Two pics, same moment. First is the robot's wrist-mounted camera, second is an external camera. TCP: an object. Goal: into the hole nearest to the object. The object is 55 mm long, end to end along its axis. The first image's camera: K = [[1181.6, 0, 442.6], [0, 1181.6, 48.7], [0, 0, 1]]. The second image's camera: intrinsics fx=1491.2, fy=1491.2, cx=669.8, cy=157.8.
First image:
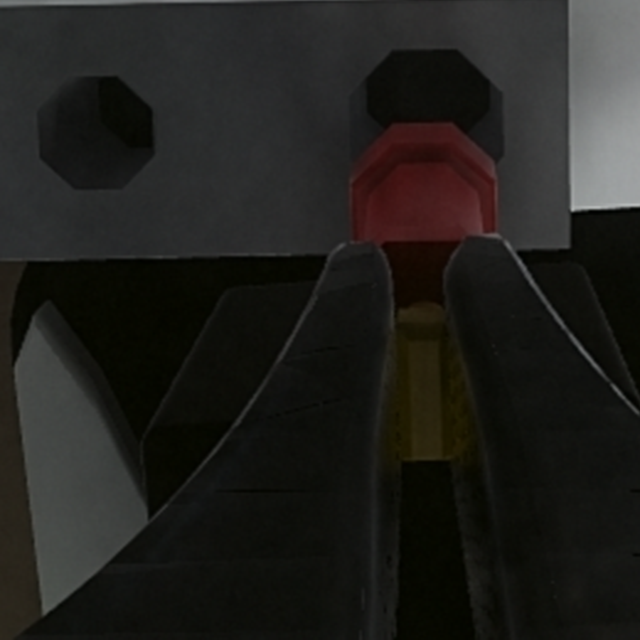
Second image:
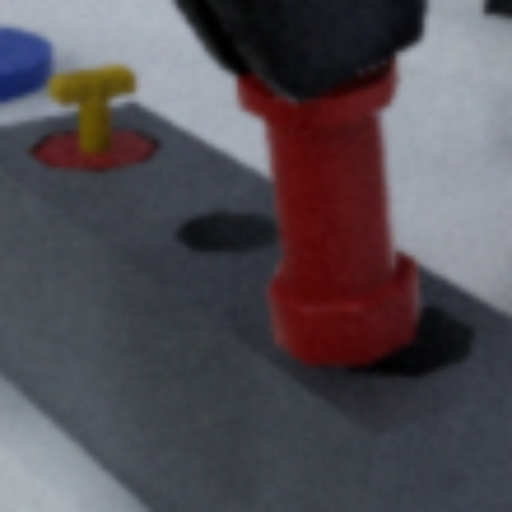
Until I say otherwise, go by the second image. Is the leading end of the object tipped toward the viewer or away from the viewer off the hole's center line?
Away
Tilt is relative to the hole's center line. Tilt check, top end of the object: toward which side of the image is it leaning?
Left
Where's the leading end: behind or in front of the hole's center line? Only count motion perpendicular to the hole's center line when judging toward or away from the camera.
In front
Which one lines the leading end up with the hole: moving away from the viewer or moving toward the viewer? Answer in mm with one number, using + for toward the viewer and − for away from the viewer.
-4.1
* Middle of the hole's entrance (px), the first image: (426, 126)
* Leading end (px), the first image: (423, 186)
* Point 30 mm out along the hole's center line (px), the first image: (424, 172)
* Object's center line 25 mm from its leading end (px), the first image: (424, 264)
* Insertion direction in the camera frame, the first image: [-0.01, -0.11, 0.99]
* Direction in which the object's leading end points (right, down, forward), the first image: [-0.02, -0.25, 0.97]
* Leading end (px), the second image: (349, 331)
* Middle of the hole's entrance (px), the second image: (397, 338)
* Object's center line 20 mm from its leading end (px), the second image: (334, 205)
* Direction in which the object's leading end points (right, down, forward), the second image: [0.01, 0.89, 0.45]
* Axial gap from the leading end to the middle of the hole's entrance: 3.4 mm
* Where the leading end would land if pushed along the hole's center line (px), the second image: (349, 352)
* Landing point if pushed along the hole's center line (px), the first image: (424, 181)
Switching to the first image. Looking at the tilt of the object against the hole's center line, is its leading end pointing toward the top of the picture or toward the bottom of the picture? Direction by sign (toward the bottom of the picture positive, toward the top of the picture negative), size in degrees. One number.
-8
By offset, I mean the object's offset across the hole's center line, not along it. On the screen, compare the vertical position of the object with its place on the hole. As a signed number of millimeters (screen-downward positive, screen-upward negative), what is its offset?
+7.8 mm
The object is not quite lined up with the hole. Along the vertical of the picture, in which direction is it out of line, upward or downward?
Downward
